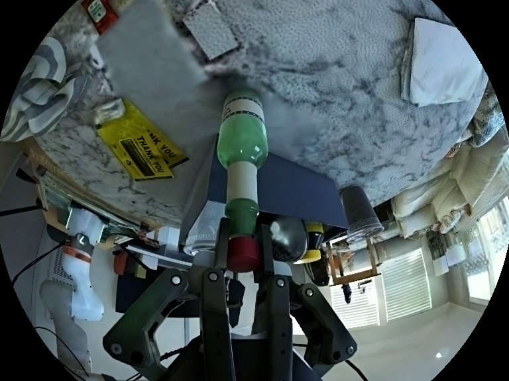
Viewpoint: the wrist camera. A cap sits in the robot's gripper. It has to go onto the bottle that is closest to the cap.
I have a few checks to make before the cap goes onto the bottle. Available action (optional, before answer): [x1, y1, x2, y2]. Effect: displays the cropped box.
[180, 190, 280, 290]
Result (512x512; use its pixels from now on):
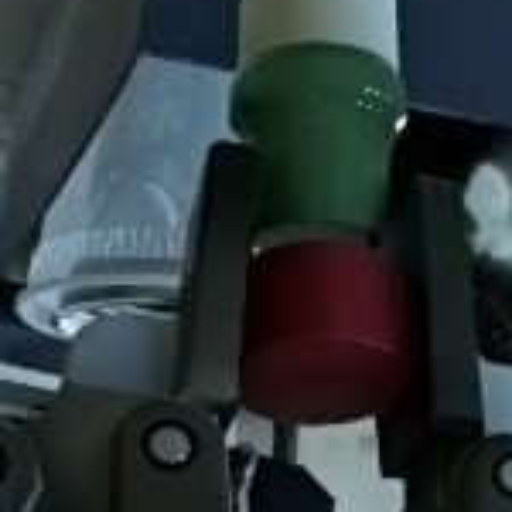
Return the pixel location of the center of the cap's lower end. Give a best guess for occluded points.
(316,291)
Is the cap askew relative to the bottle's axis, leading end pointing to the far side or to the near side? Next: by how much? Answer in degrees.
Far side, 20°
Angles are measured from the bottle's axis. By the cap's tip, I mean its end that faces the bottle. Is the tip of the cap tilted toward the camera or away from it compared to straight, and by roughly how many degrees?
Away from the camera, 20°
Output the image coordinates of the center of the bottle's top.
(318,242)
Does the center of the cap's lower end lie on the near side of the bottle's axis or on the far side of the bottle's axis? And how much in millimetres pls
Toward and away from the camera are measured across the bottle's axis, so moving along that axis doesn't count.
Far side, 0.3 mm
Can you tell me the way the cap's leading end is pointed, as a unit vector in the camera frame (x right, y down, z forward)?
[-0.05, -0.60, 0.80]
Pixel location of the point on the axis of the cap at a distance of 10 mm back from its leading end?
(317,355)
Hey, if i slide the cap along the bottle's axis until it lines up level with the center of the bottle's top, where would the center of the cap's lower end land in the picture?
(316,243)
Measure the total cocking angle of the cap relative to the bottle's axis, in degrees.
20°
